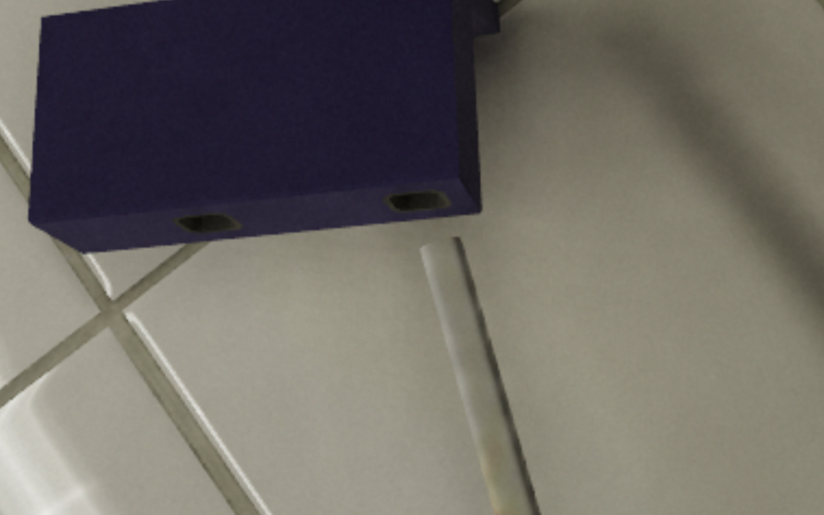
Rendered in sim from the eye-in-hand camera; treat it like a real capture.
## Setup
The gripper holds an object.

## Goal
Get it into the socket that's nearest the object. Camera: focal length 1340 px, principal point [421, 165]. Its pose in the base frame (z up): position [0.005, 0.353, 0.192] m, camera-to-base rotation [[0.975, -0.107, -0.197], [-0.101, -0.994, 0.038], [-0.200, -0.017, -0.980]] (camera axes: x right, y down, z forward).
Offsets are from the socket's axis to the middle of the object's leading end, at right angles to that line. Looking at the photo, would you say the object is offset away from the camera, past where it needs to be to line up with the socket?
Yes

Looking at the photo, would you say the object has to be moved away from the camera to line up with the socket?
No

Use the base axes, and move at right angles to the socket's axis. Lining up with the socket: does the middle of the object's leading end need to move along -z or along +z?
+z

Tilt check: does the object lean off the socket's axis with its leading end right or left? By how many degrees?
13° left

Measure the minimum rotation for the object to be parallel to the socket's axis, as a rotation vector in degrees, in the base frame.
[3, -4, -13]

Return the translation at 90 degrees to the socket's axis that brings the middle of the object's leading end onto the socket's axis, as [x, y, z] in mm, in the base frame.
[-2.2, 0.7, 2.3]

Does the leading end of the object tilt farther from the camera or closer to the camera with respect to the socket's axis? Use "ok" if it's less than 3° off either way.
farther

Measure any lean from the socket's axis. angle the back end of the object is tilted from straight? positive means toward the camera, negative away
+5°

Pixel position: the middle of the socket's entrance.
[417, 201]

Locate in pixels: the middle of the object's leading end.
[441, 247]

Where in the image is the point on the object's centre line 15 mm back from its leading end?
[476, 369]

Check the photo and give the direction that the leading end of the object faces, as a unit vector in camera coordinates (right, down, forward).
[-0.25, -0.88, 0.41]

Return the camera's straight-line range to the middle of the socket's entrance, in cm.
15.5 cm

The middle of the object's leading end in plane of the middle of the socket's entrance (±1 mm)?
no

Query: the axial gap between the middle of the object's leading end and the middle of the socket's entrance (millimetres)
5.1

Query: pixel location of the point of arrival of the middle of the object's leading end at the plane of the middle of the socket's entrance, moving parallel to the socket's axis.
[440, 205]
